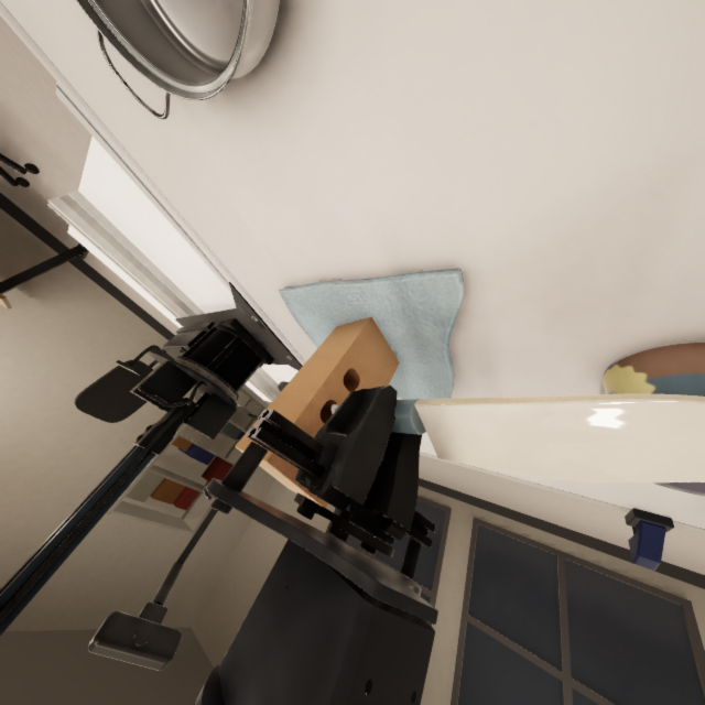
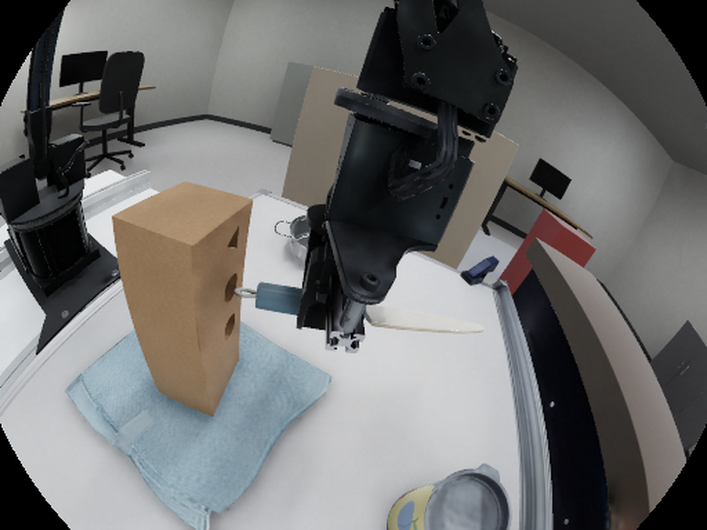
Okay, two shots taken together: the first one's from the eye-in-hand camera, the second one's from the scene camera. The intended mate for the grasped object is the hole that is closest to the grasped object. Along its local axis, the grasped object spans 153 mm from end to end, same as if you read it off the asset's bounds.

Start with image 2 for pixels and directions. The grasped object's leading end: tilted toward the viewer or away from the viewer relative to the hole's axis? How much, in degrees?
5° toward
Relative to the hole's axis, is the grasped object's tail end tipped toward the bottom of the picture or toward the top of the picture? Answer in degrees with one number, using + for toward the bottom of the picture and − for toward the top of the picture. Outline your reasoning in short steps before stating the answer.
Leading end at (234, 290)
50 mm back along its center line: (326, 307)
If it were straight, that would be at (324, 319)
The difference has a component of 12.7 px toward the top of the picture
At about 1.9 px/mm, that's 12.7 / 1.9 = 6.7 mm
Its tail end leans asin(6.7 / 50) = 8° that way, so its leading end points toward the bottom of the picture
Answer: -8
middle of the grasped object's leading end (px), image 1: (332, 413)
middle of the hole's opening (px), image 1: (330, 413)
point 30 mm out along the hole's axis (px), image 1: (365, 417)
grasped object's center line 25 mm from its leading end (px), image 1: (356, 413)
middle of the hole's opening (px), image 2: (230, 289)
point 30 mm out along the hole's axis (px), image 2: (283, 306)
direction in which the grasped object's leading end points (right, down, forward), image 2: [-0.96, -0.18, -0.21]
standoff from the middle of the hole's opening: 2.1 mm
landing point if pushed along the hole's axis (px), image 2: (230, 289)
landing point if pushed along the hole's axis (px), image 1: (330, 413)
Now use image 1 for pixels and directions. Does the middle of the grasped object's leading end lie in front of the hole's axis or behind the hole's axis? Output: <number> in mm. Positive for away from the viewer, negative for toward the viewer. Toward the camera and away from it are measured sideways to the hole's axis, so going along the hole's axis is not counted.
+0.1
